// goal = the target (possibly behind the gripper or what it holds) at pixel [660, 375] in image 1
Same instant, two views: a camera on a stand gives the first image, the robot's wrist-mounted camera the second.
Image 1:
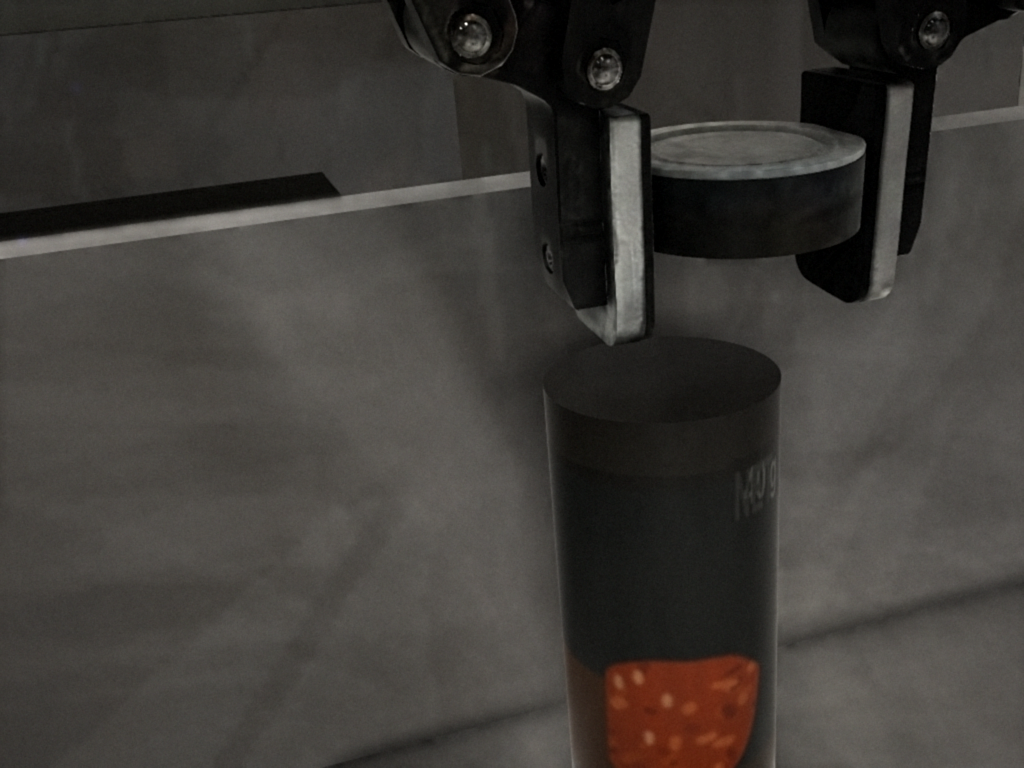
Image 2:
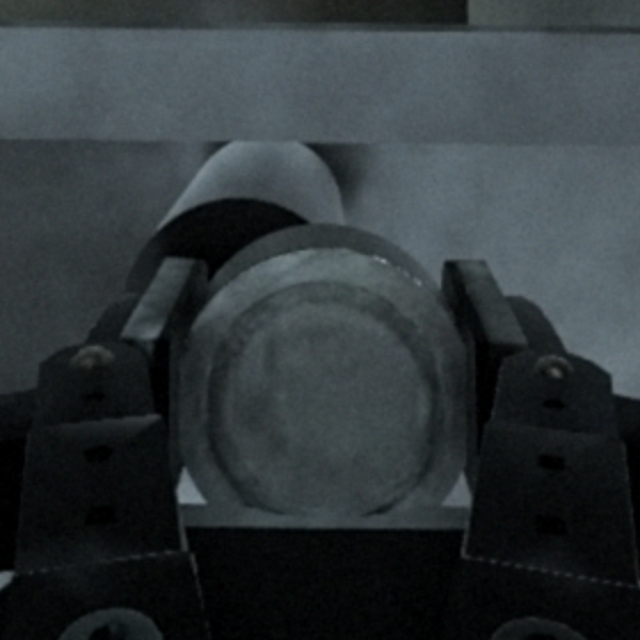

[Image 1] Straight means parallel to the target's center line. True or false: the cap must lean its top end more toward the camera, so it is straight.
False

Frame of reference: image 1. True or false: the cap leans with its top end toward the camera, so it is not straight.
True

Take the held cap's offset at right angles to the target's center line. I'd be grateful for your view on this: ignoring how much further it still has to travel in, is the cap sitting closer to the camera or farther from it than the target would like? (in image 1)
farther

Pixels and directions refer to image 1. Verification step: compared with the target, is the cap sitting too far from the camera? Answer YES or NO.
YES

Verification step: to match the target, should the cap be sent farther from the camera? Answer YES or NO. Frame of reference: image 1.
NO

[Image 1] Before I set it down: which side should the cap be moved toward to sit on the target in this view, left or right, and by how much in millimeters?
Left, 12.3 millimeters

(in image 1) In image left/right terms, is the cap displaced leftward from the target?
No

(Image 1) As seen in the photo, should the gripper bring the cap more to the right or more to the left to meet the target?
It should bring it more to the left.
